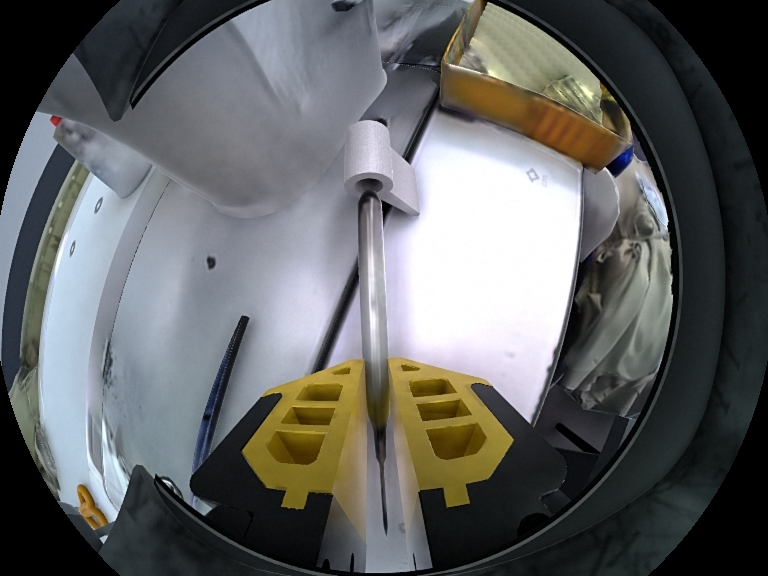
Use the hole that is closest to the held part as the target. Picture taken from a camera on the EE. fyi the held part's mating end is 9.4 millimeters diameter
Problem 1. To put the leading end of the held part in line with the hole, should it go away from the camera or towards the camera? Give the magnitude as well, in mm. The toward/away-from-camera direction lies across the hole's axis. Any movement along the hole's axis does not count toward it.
0.0 mm
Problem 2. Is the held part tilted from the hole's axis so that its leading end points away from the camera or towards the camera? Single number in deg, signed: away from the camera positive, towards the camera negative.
-4.1
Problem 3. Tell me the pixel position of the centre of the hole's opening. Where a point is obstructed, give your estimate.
[368, 186]
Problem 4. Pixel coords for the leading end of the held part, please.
[369, 193]
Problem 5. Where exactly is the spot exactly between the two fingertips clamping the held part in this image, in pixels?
[376, 369]
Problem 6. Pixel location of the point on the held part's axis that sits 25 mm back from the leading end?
[371, 253]
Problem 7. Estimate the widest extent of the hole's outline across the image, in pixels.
29
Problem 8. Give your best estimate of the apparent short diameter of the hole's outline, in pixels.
15
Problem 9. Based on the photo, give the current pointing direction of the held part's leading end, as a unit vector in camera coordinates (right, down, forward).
[-0.05, -0.99, 0.12]
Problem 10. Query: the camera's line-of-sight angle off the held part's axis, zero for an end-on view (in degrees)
62.5
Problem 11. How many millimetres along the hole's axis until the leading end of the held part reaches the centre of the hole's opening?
3.2 mm
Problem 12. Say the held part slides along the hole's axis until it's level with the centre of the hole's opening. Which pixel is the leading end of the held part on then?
[368, 186]
